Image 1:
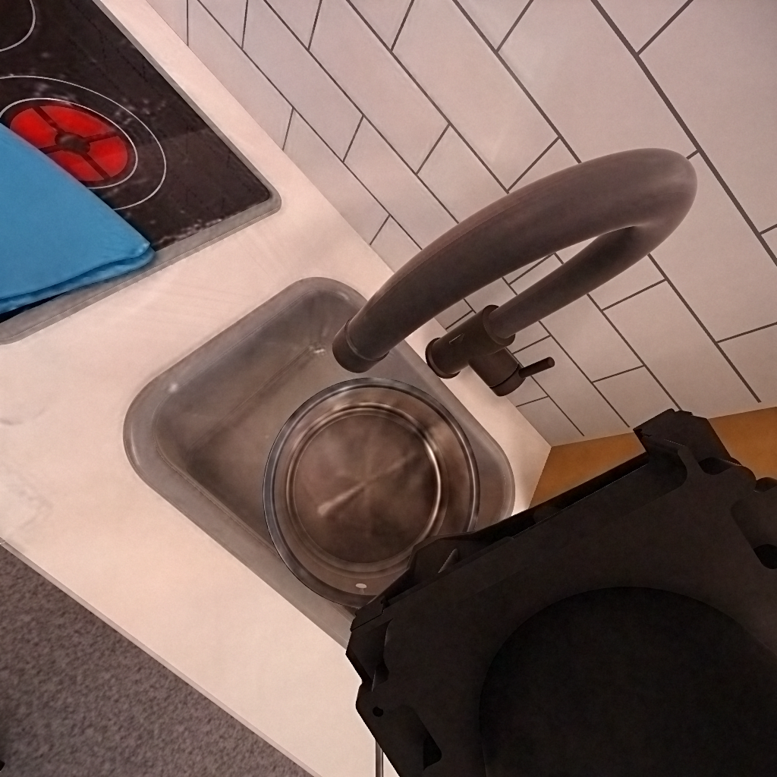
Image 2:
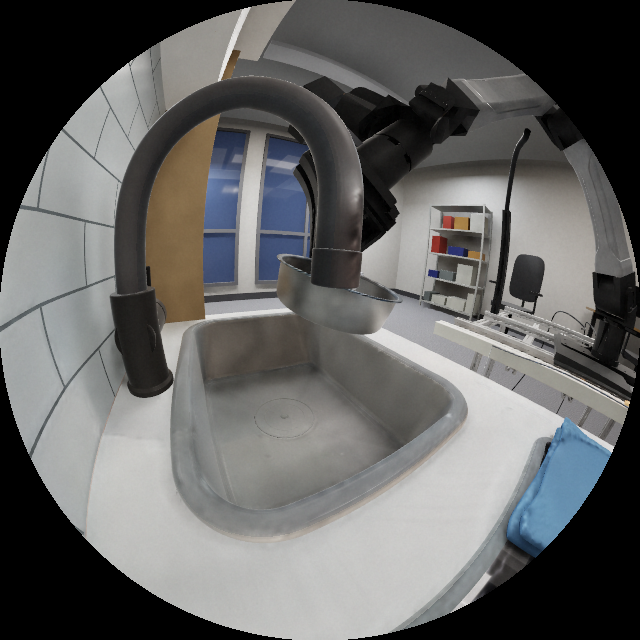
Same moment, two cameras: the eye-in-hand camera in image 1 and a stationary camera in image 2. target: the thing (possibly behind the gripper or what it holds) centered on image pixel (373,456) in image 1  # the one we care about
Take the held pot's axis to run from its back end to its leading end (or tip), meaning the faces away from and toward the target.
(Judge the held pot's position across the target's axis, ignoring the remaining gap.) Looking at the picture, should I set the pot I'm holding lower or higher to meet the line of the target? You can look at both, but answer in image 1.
higher

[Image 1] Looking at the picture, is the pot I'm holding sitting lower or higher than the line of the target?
lower

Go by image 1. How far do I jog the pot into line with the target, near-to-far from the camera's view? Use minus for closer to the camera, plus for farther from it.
+26.3 mm

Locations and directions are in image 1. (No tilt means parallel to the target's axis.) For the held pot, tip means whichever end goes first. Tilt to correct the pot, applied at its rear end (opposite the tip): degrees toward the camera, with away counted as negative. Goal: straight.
-15°

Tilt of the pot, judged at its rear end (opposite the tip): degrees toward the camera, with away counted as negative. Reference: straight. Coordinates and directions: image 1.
15°
